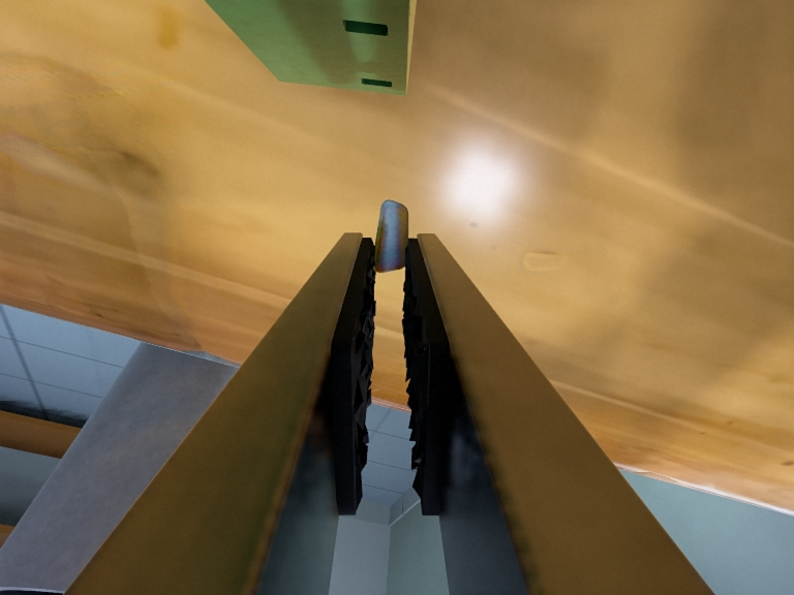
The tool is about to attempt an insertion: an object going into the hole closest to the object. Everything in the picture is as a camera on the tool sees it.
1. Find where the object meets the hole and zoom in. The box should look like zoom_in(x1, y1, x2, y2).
zoom_in(240, 0, 690, 450)
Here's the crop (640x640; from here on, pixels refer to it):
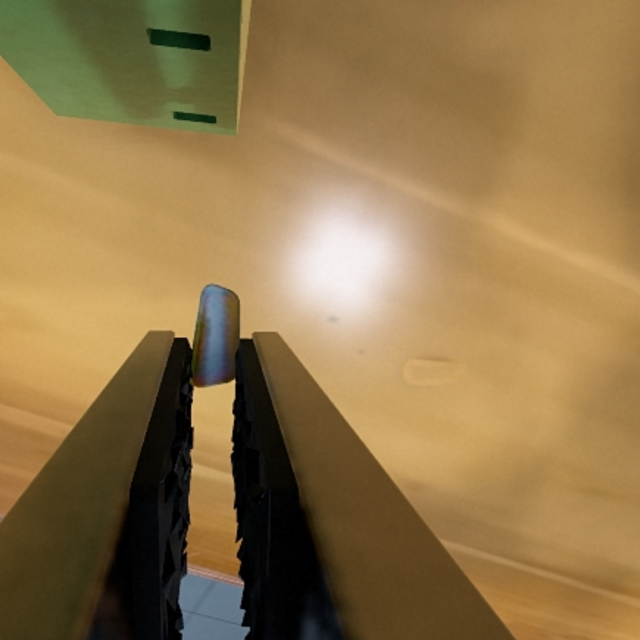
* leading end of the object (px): [220, 285]
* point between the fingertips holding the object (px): [212, 406]
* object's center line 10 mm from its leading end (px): [213, 353]
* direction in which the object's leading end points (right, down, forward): [0.11, -0.99, -0.08]
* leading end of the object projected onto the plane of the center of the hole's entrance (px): [245, 49]
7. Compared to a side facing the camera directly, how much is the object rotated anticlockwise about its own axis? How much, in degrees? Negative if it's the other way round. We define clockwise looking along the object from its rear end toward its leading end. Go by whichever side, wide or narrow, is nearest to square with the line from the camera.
-7
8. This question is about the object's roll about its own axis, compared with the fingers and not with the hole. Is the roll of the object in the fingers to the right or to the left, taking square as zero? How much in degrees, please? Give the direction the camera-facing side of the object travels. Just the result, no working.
right, 7 deg
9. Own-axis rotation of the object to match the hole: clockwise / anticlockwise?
anticlockwise
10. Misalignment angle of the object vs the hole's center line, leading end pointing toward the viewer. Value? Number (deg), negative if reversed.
-7
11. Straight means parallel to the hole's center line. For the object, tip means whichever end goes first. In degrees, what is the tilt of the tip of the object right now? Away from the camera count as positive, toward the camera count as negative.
+7°
